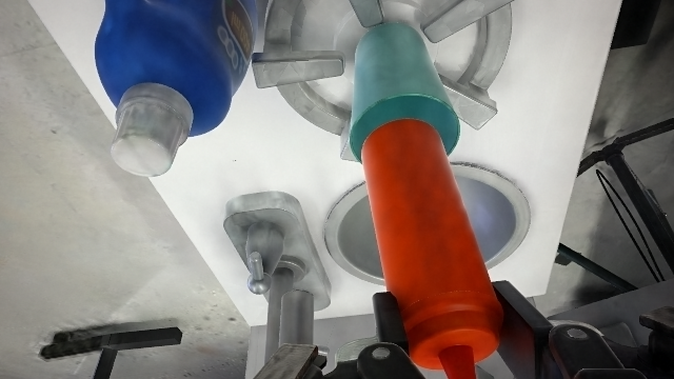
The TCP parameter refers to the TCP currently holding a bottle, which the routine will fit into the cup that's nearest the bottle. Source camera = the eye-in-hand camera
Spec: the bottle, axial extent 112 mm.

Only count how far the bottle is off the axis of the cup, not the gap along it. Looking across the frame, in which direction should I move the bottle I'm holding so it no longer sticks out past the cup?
To the right.
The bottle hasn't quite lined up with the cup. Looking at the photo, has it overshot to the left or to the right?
It has overshot to the left.
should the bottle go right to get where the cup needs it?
yes
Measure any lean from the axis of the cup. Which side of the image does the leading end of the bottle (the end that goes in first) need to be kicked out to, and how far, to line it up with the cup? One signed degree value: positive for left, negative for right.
-4°
